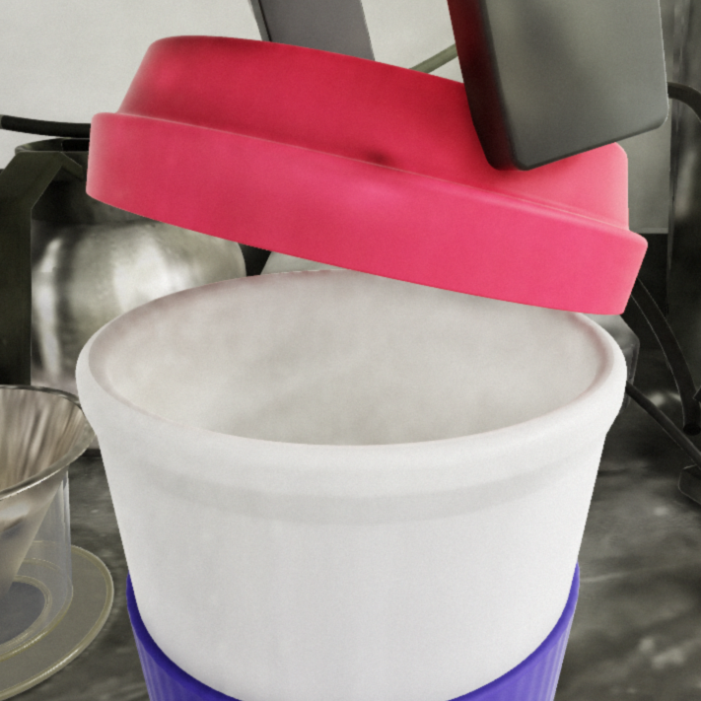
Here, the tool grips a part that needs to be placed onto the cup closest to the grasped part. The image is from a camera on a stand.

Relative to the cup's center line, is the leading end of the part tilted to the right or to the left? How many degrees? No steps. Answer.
Left, 12 degrees
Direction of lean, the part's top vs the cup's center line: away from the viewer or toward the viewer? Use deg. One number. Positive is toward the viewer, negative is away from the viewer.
-9
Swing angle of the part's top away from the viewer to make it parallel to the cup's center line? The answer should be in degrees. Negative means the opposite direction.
-9
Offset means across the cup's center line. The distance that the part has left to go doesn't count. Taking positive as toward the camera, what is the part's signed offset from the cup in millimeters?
-7.5 mm
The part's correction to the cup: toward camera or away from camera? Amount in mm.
Toward camera, 7.5 mm.
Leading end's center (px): (359, 247)
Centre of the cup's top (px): (351, 329)
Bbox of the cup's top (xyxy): [77, 267, 624, 457]
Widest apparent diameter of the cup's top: 547 px
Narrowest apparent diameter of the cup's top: 190 px
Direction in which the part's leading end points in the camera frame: [-0.22, 0.95, 0.24]
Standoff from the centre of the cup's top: 12.6 mm
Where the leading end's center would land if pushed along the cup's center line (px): (359, 316)
